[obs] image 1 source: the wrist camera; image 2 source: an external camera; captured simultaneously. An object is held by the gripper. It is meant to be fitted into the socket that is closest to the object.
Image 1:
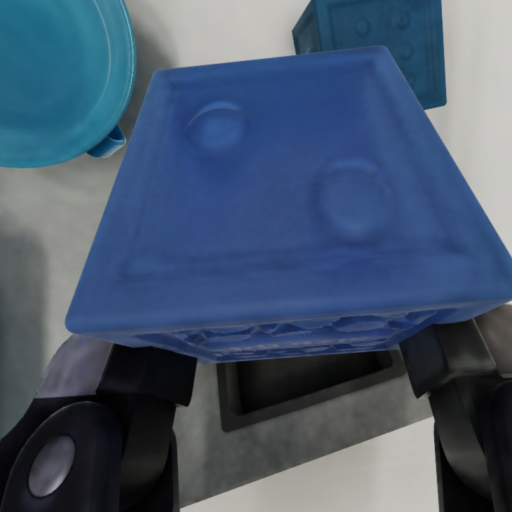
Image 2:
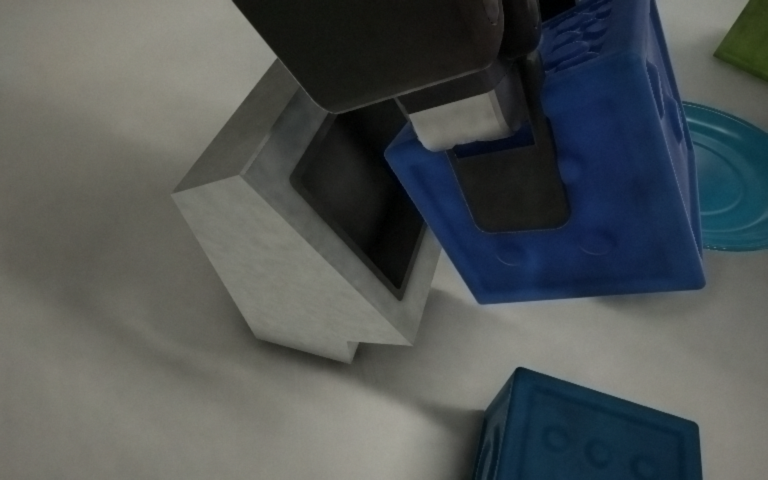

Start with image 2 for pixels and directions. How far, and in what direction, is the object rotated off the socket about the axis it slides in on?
10.9 degrees clockwise

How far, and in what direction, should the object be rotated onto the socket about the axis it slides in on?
10.9 degrees counterclockwise

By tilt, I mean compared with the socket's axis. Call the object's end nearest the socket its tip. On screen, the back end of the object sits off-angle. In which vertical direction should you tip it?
Down

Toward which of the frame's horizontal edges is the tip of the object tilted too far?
Toward the bottom edge

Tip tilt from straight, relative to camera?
3.6° away from the camera.

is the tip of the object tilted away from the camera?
yes

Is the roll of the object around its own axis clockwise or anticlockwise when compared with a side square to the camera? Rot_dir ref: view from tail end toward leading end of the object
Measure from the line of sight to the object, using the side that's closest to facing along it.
Anticlockwise

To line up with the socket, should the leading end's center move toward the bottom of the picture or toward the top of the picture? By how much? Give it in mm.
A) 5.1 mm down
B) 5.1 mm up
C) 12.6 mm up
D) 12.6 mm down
B

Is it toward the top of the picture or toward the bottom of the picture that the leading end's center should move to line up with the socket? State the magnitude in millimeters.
5.1 mm up
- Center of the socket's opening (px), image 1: (291, 305)
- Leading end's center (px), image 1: (291, 257)
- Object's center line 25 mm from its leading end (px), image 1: (286, 219)
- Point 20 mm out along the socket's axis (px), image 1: (286, 283)
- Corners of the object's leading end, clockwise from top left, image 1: (214, 196), (355, 181), (405, 348), (200, 367)
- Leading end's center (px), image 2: (463, 180)
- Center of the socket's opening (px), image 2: (383, 179)
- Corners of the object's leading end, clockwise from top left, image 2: (450, 62), (518, 197), (478, 308), (379, 154)
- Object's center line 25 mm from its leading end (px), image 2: (546, 157)
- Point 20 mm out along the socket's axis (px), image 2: (435, 169)
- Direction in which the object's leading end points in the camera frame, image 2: [-0.75, 0.15, 0.65]
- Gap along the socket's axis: 28.9 mm
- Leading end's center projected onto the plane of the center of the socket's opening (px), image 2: (386, 194)
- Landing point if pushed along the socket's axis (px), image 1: (296, 292)

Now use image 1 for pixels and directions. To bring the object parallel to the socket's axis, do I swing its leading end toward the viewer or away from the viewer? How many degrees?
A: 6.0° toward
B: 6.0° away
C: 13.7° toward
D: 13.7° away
A

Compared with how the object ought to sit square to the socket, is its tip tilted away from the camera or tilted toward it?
Away from the camera
